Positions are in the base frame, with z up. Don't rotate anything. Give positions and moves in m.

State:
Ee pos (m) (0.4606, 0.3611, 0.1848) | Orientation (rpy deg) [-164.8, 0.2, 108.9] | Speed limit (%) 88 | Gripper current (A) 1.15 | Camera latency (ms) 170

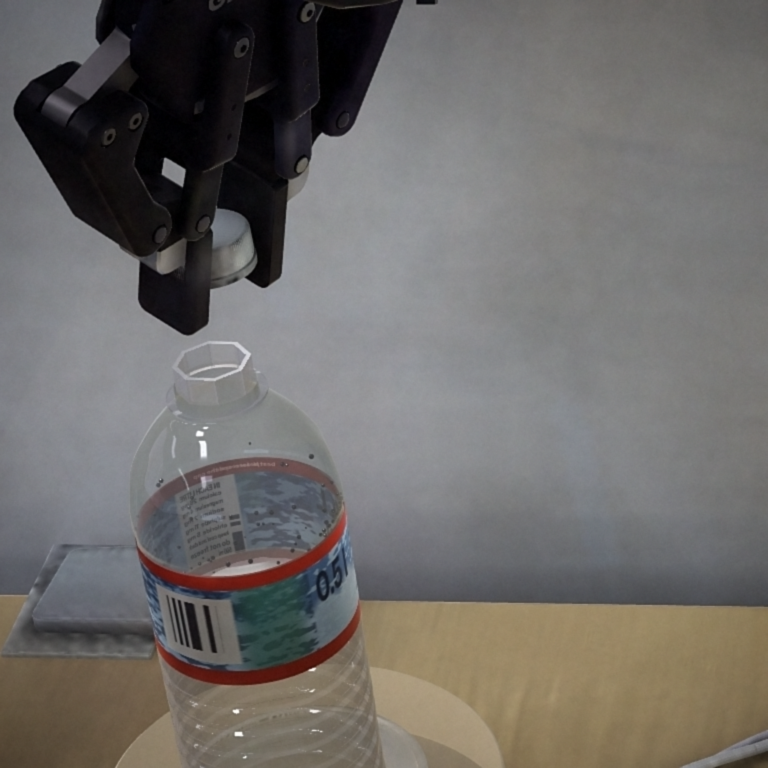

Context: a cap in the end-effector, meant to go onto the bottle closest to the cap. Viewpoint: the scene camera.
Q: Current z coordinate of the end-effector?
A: 0.1848 m
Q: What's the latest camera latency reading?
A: 170 ms
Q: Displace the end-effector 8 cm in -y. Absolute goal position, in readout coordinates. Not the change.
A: (0.4606, 0.2811, 0.1848)
